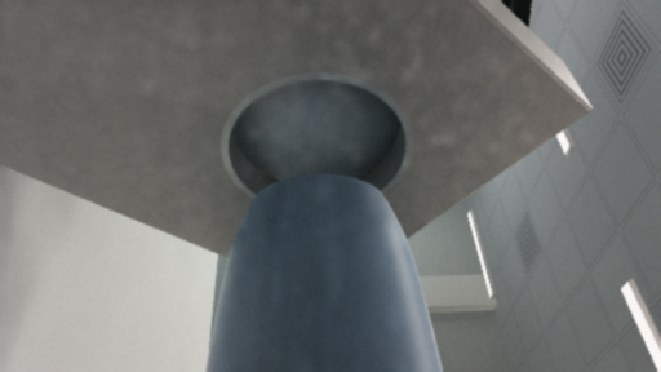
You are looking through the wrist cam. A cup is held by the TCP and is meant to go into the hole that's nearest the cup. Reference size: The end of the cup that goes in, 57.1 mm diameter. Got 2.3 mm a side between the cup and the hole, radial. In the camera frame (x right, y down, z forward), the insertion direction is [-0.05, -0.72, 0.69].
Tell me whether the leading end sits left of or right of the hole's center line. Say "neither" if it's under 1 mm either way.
neither
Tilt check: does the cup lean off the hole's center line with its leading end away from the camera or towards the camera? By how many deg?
towards, 15°
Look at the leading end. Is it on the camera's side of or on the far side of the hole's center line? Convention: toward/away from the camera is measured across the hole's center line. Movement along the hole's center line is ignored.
far side
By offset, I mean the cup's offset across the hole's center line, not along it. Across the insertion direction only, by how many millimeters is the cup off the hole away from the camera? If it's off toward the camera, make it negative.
+14.2 mm
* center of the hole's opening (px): [317, 153]
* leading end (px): [318, 206]
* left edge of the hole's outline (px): [229, 157]
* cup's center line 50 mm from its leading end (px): [323, 351]
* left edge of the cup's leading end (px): [251, 208]
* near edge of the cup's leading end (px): [317, 172]
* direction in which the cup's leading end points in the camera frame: [-0.04, -0.88, 0.48]
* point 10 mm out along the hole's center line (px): [318, 173]
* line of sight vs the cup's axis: 63°
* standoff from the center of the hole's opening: 11.8 mm
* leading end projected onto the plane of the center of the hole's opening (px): [317, 182]
